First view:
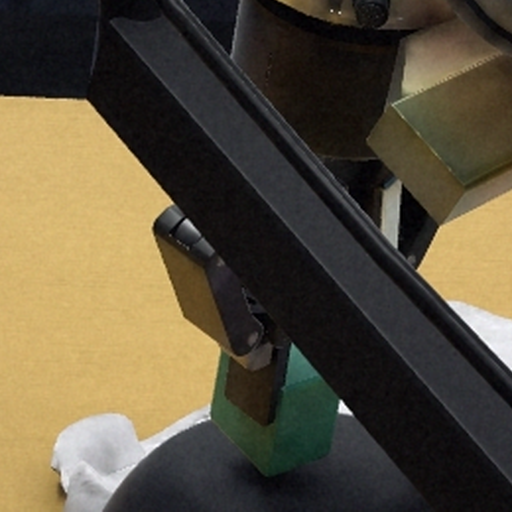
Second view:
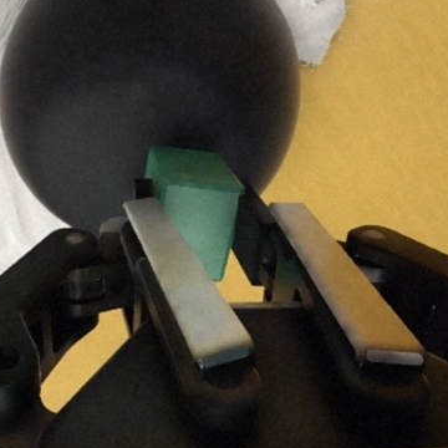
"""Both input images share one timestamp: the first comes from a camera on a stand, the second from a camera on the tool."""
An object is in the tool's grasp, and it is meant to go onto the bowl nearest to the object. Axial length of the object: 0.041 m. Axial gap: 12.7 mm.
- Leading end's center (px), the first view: (268, 437)
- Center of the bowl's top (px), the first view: (300, 455)
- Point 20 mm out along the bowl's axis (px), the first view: (302, 404)
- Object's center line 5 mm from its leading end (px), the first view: (270, 426)
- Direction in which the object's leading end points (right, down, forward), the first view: [-0.14, 0.81, 0.57]
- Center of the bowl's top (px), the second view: (135, 172)
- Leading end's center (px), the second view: (176, 189)
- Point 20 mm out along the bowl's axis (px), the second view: (131, 200)
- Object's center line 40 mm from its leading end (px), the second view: (193, 232)
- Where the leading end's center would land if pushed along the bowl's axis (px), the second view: (176, 171)
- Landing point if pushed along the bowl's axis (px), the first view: (267, 470)
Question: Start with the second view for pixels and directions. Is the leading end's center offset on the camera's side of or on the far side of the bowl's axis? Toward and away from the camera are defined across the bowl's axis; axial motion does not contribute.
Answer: Camera's side
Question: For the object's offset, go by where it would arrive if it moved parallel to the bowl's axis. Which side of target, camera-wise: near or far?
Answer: Near.
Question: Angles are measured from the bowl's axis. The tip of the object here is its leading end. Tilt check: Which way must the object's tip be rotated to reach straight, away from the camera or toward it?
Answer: The tip must be rotated 18° toward the camera.
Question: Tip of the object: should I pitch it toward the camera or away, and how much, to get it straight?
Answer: Toward, 18°
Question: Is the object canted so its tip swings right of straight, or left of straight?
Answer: Left
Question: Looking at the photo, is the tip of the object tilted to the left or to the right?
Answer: To the left.
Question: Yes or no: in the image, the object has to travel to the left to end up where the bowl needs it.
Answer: Yes
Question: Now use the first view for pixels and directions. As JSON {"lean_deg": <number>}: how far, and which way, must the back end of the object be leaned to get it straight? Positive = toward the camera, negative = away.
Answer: {"lean_deg": -18}
